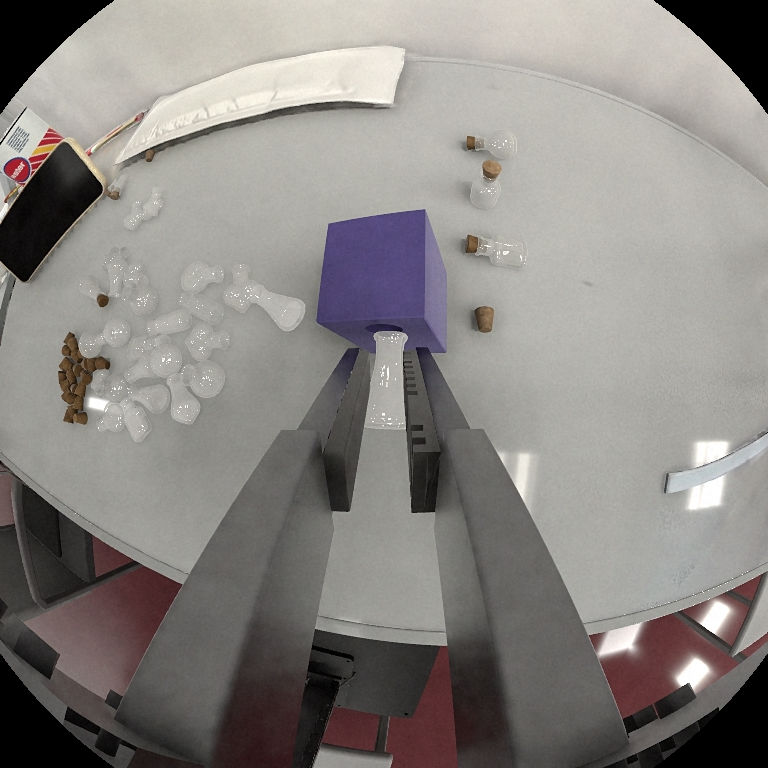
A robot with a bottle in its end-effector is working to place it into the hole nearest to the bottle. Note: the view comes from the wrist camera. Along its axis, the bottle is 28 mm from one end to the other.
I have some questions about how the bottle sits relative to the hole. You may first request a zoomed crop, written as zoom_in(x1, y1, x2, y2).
zoom_in(290, 270, 480, 460)
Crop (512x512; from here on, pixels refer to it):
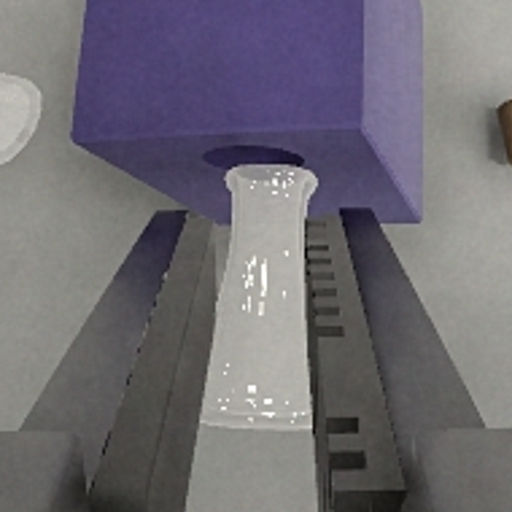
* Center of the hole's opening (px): (252, 159)
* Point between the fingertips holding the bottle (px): (263, 265)
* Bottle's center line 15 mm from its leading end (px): (265, 305)
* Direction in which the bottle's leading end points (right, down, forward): [0.05, -0.99, 0.10]
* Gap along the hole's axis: 2.5 mm
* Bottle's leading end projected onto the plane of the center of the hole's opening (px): (272, 151)

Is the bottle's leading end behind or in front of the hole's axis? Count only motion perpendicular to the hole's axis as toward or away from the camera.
In front
